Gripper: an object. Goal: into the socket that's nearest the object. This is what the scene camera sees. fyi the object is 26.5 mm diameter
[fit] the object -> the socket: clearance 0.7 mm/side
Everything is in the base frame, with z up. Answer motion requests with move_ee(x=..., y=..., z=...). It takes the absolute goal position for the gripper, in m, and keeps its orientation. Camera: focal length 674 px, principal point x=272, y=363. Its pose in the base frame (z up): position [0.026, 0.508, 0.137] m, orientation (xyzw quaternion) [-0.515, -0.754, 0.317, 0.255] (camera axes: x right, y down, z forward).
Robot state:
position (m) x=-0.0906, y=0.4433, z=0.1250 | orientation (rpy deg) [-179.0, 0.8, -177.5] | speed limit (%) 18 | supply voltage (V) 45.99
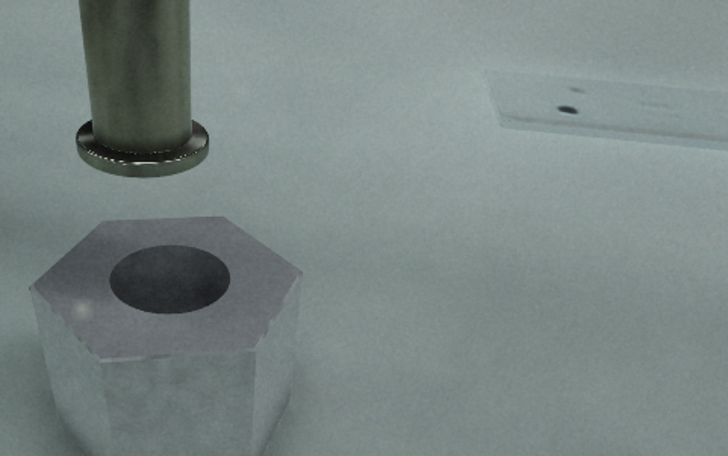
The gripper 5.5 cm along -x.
move_ee(x=-0.1456, y=0.4433, z=0.1250)
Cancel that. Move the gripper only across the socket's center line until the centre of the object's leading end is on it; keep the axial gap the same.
move_ee(x=-0.0909, y=0.4476, z=0.1250)
